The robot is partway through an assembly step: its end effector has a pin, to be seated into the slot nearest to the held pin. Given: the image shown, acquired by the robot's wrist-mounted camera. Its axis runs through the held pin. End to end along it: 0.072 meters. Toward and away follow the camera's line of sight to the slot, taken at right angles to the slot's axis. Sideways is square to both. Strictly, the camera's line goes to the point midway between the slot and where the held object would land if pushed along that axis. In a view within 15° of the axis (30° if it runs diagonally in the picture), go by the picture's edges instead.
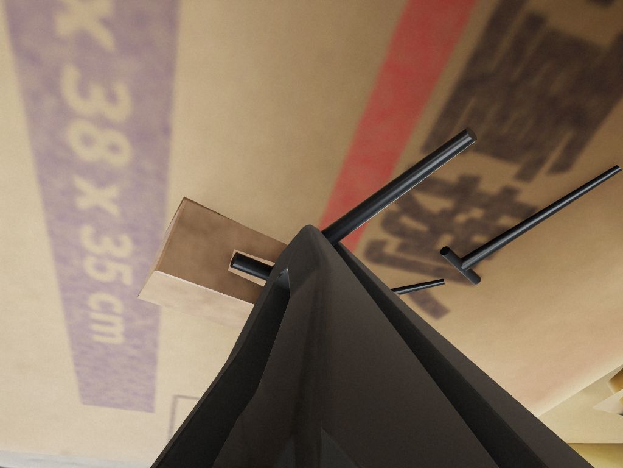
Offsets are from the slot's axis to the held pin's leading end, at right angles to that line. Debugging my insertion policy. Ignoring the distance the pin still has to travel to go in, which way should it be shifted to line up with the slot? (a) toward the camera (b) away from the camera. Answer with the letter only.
b
